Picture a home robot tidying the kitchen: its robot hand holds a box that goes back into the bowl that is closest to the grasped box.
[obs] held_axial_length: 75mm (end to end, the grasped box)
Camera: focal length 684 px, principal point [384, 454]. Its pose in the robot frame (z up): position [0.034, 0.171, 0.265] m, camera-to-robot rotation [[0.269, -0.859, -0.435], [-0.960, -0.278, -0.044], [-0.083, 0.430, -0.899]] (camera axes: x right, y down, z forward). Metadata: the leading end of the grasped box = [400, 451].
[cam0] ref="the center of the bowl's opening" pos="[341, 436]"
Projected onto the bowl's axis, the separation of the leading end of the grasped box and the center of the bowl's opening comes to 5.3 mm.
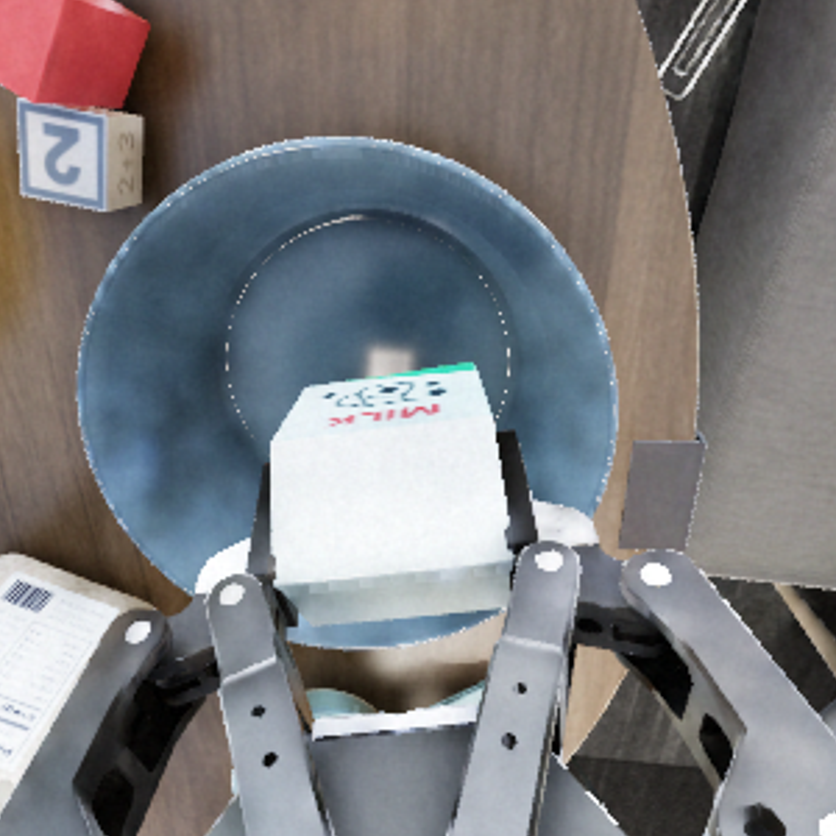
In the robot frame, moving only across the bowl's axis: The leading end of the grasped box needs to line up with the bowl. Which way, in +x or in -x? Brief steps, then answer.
Move right ≈ -19.6 mm, along [0.05, -1.00, 0.00]
Move away from the camera ≈ 2.4 mm, along [-1.00, -0.05, 0.00]
x: -19.6 × 0.05 + 2.4 × -1.0 = -3.4 mm
Answer: -x

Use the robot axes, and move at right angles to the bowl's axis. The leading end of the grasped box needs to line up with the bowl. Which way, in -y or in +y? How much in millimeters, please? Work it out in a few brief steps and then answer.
Move right ≈ -19.6 mm, along [0.05, -1.00, 0.00]
Move away from the camera ≈ 2.4 mm, along [-1.00, -0.05, 0.00]
y: -19.6 × -1.0 + 2.4 × -0.05 = 19.5 mm
Answer: +y, 19.5 mm

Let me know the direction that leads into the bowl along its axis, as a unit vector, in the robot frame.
[0.00, 0.00, -1.00]

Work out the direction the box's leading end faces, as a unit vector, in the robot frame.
[-0.10, 0.00, -1.00]

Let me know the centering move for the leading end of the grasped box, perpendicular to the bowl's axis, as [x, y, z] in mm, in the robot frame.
[-3.4, 19.4, 0.0]

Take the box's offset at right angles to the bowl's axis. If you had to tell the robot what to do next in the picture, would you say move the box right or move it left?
I'd say move it left.

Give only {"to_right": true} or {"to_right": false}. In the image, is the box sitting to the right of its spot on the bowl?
{"to_right": true}

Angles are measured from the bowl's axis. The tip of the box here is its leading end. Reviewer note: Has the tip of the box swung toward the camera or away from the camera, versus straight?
The tip has swung 6° away from the camera.

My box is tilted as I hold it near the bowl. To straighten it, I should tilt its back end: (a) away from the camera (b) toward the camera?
a
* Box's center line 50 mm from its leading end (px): [394, 521]
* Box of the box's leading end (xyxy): [303, 360, 492, 533]
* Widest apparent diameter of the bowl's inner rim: 529 px
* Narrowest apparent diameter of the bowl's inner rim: 490 px
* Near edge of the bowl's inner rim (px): [403, 154]
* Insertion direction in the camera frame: [0.08, -0.43, 0.90]
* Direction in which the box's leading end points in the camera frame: [0.06, -0.35, 0.94]
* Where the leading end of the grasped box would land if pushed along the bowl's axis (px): [401, 444]
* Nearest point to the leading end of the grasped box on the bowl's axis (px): [338, 443]
